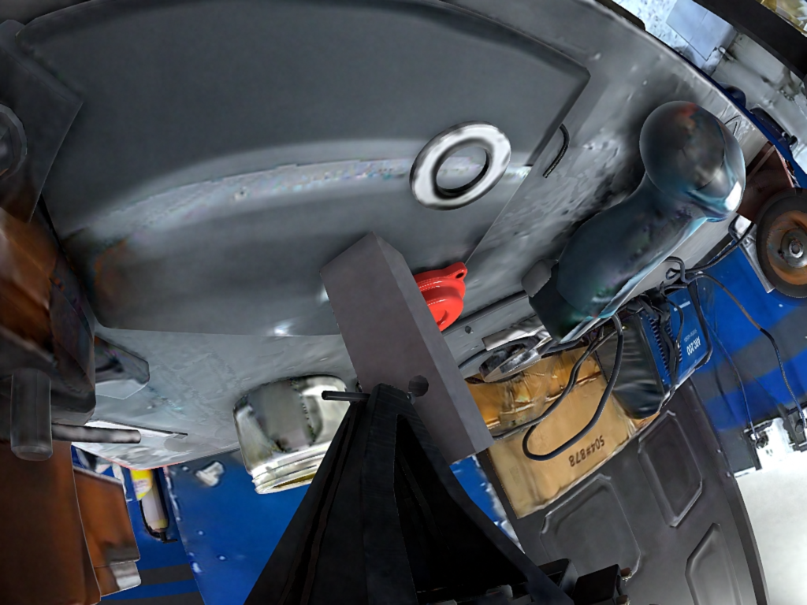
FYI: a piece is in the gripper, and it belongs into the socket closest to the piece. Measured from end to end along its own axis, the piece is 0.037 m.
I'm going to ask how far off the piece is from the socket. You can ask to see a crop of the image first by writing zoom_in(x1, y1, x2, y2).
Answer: zoom_in(340, 330, 460, 450)
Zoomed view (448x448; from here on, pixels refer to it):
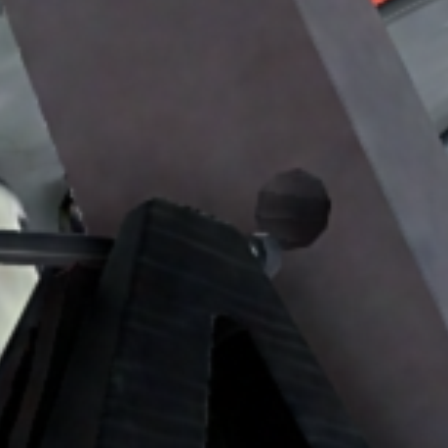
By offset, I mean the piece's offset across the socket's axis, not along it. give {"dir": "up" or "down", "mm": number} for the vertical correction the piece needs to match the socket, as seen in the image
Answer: {"dir": "up", "mm": 4.4}
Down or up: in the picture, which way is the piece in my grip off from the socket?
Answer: down
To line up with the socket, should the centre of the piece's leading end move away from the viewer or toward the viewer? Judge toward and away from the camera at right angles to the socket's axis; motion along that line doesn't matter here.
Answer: Toward
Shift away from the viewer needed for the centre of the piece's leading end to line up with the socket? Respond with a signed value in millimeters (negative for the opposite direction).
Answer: -1.2
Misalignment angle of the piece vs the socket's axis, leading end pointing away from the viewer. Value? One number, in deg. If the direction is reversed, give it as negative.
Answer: -12
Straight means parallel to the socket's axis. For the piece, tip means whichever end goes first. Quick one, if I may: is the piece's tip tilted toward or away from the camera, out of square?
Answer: Toward
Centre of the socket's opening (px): (292, 209)
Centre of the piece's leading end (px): (265, 257)
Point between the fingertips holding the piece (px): (146, 257)
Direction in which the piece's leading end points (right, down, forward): [0.62, 0.22, 0.75]
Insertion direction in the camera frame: [0.44, 0.25, 0.86]
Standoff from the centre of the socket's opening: 2.4 mm
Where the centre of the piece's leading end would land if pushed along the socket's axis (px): (276, 257)
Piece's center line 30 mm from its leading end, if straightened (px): (82, 249)
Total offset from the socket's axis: 4.6 mm
